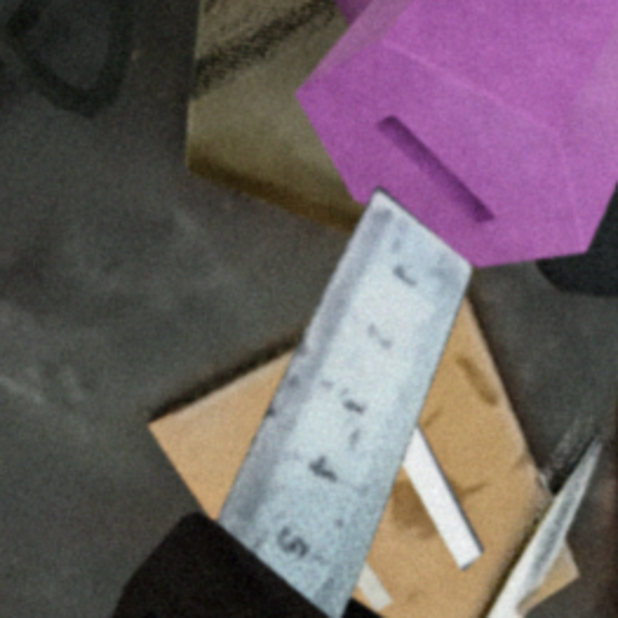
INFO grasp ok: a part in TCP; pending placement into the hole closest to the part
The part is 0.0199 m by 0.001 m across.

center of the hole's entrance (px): (437, 172)
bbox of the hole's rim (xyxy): [373, 114, 498, 224]
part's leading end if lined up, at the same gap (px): (404, 224)
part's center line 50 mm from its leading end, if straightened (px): (249, 526)
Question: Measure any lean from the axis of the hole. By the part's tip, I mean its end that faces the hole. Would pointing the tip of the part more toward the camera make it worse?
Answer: No
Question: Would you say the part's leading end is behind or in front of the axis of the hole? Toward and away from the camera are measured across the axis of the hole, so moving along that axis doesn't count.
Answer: in front
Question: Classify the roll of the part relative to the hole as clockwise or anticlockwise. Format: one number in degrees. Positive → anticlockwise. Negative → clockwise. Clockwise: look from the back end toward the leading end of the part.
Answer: 6
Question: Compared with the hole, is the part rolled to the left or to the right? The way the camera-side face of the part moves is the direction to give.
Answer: left
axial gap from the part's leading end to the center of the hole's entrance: 10.9 mm
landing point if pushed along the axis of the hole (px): (460, 171)
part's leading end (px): (427, 225)
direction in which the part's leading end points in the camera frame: [0.29, -0.74, 0.60]
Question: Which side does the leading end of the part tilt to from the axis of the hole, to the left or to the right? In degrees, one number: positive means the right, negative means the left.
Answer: -6
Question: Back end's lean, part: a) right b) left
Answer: a
